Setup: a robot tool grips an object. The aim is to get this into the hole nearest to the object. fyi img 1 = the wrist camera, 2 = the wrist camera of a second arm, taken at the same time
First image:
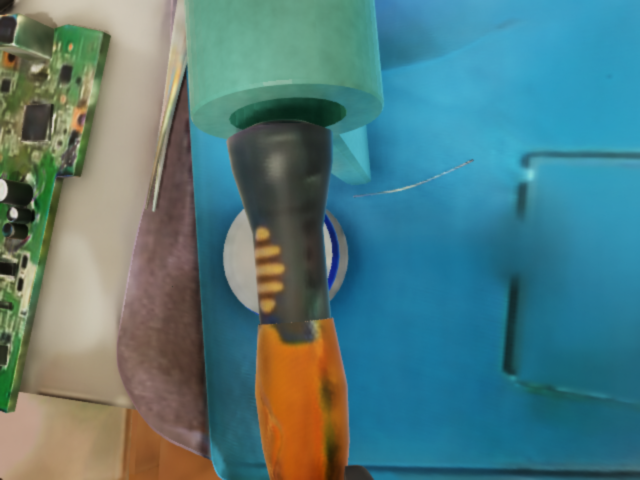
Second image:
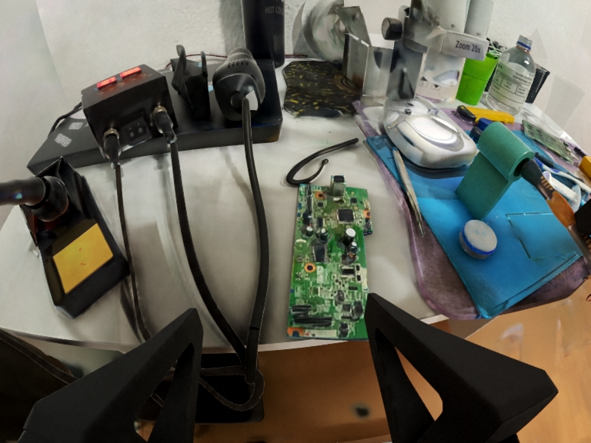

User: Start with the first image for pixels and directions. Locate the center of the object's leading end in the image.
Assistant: [279, 127]
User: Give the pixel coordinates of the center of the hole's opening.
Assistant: [288, 117]
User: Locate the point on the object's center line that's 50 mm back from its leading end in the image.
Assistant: [304, 420]
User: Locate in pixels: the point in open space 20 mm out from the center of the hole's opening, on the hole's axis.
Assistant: [296, 227]
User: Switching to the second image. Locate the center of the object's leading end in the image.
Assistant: [525, 166]
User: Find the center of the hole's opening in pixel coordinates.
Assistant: [521, 167]
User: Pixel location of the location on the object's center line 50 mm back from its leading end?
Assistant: [563, 212]
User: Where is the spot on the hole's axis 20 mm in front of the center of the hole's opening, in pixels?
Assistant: [537, 183]
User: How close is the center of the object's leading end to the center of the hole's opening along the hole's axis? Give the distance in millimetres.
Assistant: 2.7 mm
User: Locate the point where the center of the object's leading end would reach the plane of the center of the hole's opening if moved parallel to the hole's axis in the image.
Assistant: [523, 164]
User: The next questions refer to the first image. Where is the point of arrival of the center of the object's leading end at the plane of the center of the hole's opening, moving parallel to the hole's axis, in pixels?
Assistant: [278, 112]
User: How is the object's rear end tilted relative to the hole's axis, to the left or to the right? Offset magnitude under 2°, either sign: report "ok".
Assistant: ok
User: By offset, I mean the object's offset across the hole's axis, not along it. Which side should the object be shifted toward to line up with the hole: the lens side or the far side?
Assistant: the far side
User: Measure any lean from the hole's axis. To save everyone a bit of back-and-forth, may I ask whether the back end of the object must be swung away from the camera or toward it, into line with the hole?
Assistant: Toward
